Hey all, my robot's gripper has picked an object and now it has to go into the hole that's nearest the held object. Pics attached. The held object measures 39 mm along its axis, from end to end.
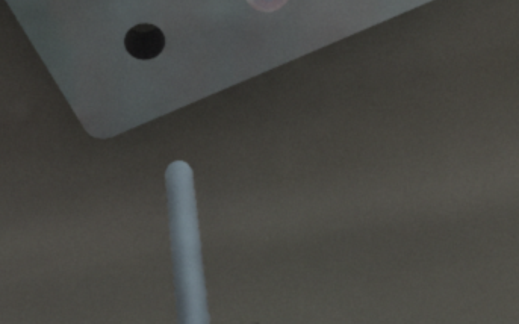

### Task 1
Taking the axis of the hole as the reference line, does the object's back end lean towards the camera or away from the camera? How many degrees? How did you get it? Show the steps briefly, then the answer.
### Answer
If it were straight, the object would be seen about 34° from end-on
It's seen about 35° from end-on
Its back end leans 35 - 34 = 1° away from the camera, so its leading end points towards the camera
Answer: Away, 1°

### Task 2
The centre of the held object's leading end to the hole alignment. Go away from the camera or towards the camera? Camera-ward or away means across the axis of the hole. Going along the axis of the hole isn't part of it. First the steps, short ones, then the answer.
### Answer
Leading end at (178,170), hole at (144,41)
Gap along the axis ≈ 30.3 mm
Pushed straight in, it lands at (167,53)
Its miss has a component of 13.5 px away from the camera
Scale that way ≈ 6.1 px/mm
Offset = 13.5 / 6.1 = 2.2 mm
Answer: Towards
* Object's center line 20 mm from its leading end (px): (189,282)
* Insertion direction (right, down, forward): [-0.03, -0.44, 0.90]
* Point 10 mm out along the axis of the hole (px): (146,75)
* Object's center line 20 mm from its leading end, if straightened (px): (188,279)
